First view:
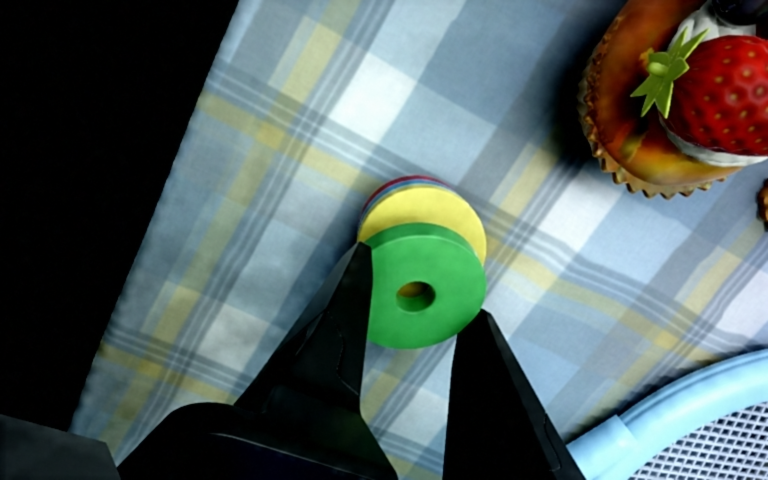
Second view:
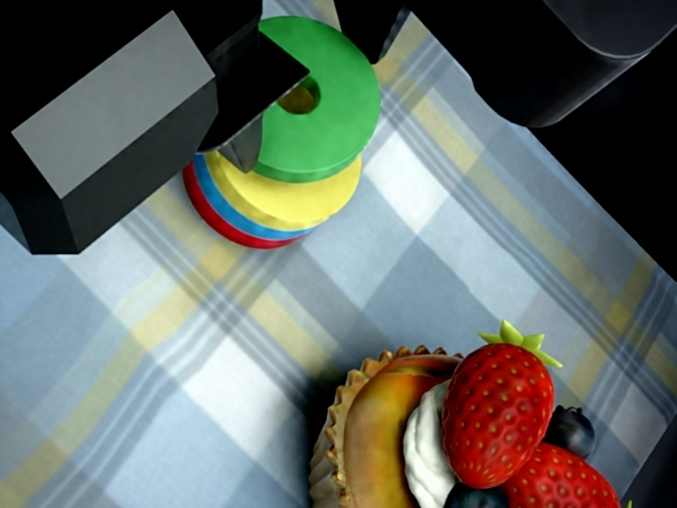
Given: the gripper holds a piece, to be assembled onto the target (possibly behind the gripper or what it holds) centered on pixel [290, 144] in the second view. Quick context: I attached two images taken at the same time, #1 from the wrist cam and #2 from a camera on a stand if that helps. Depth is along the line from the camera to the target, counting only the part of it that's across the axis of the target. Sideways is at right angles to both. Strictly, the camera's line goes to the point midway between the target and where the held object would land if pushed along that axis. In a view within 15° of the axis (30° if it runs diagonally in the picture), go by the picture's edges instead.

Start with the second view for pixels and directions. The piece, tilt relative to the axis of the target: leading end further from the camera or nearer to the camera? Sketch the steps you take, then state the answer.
Leading end at (291, 105)
10 mm back along its center line: (298, 88)
If it were straight, that would be at (308, 89)
The difference has a component of 6.1 px nearer to the camera
At about 3.17 px/mm, that's 6.1 / 3.17 = 1.9 mm
Its rear end leans asin(1.9 / 10) = 11° that way, so its leading end points further from the camera
=> Further
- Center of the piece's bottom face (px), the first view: (411, 281)
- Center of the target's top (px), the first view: (421, 252)
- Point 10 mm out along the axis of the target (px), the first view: (425, 262)
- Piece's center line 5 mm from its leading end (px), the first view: (413, 291)
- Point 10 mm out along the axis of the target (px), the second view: (306, 129)
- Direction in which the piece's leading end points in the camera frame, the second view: [-0.21, 0.31, 0.93]
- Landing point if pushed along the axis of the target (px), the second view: (273, 122)
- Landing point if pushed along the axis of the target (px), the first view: (408, 268)
